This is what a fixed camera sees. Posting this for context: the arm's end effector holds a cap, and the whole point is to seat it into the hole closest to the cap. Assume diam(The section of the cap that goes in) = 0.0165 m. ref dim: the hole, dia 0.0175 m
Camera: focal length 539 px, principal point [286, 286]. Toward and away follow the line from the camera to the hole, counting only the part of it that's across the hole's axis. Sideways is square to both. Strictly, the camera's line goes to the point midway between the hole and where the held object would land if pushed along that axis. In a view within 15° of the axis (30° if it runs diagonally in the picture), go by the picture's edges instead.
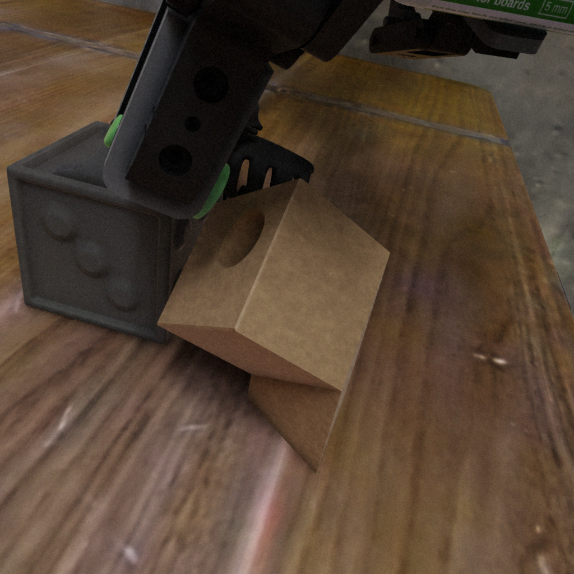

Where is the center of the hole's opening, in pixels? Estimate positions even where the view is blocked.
[240, 238]
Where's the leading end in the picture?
[211, 191]
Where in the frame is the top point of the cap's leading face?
[228, 164]
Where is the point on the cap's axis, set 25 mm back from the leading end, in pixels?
[119, 133]
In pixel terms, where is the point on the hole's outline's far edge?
[229, 229]
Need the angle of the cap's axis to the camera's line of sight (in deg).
72.9 degrees
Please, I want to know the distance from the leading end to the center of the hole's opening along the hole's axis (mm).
12.0 mm
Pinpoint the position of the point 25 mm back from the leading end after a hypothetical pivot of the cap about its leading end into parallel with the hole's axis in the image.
[123, 128]
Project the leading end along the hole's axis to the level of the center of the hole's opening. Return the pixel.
[247, 218]
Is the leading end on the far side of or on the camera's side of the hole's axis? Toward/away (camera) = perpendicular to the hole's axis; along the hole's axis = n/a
far side
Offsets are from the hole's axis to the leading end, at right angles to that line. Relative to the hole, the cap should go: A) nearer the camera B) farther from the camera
A
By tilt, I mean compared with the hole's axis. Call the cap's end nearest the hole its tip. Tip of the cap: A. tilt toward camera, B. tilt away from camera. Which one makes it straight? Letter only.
B
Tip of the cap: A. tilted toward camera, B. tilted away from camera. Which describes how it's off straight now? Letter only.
A
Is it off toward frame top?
Yes
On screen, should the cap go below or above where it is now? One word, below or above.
below
